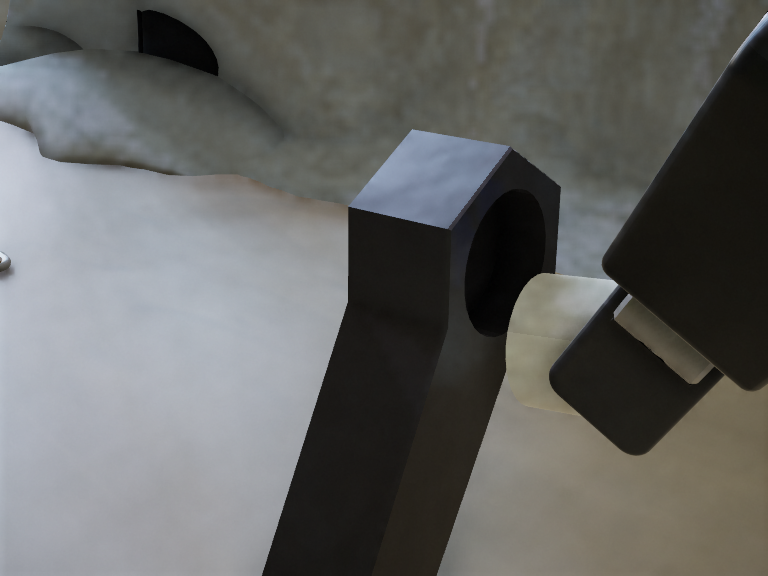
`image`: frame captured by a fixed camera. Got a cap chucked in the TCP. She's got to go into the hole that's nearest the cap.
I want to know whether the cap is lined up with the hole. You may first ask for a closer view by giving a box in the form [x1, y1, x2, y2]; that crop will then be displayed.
[310, 136, 750, 576]
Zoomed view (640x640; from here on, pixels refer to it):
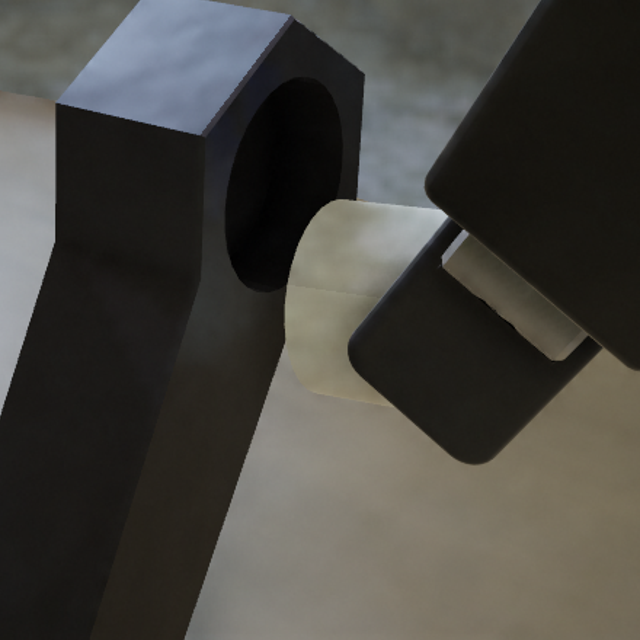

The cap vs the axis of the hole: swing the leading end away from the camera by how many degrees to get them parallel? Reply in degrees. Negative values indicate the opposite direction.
0.0

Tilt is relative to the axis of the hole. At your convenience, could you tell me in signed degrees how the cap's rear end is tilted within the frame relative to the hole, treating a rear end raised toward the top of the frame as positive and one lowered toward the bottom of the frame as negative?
+6.6°

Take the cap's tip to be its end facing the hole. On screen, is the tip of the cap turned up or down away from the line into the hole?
down

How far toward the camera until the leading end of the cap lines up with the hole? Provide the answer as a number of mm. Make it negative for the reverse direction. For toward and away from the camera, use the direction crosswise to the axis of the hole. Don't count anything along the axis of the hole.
2.0

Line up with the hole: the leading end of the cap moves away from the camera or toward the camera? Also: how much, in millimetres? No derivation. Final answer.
Toward, 2.0 mm
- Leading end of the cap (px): [332, 296]
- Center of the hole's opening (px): [286, 185]
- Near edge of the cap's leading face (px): [286, 287]
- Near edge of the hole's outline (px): [231, 168]
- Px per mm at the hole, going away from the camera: 3.7
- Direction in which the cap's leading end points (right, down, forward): [-0.82, -0.10, 0.57]
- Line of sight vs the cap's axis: 63.1 deg
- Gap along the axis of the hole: 9.9 mm
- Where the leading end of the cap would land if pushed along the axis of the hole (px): [269, 278]
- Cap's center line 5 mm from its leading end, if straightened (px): [366, 305]
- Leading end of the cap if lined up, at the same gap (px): [350, 200]
